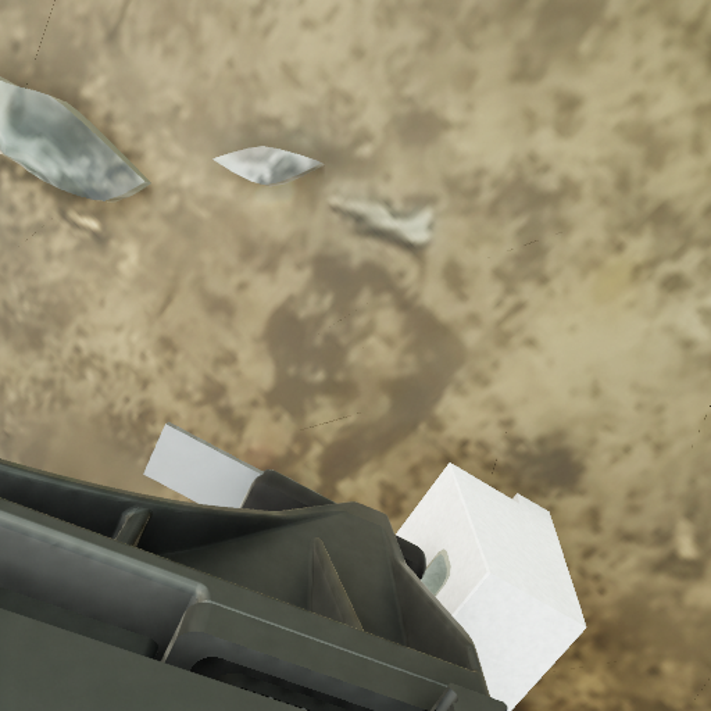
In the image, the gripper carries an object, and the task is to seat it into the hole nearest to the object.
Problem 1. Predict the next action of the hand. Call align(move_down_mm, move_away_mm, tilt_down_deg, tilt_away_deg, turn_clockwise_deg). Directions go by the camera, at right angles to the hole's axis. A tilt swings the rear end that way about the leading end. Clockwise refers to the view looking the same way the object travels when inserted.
align(-0.3, -3.2, -1, -9, -1)
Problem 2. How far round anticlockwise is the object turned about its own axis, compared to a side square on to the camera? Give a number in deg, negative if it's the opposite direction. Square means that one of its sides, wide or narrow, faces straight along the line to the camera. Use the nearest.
-32
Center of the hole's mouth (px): [424, 589]
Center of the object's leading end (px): [414, 585]
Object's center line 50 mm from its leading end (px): [264, 505]
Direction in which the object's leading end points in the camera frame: [0.88, 0.47, -0.01]
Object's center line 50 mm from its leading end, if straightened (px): [266, 504]
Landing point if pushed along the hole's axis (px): [419, 587]
